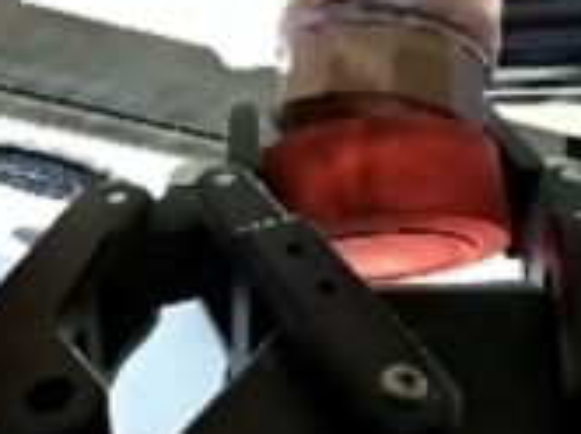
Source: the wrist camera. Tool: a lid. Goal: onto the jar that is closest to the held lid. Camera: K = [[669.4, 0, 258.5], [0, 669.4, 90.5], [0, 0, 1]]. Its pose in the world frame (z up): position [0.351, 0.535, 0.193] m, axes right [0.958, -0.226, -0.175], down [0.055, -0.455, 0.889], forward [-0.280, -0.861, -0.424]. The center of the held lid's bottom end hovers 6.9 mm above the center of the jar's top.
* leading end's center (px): (370, 168)
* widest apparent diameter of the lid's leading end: 249 px
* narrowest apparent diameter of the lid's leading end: 93 px
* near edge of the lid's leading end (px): (375, 114)
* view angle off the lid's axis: 68°
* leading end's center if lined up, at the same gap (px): (370, 166)
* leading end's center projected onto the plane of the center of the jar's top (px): (373, 140)

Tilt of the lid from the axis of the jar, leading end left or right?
left

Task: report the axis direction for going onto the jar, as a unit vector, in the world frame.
[0.00, 0.00, -1.00]

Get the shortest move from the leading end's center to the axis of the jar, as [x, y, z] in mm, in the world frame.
[0.2, 1.3, 0.0]

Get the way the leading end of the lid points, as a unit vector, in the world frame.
[-0.22, -0.01, -0.98]

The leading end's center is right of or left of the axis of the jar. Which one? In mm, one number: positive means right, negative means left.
0

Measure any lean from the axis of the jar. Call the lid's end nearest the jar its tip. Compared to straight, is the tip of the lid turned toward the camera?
No

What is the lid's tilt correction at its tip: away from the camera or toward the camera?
The tip needs 2° toward the camera.
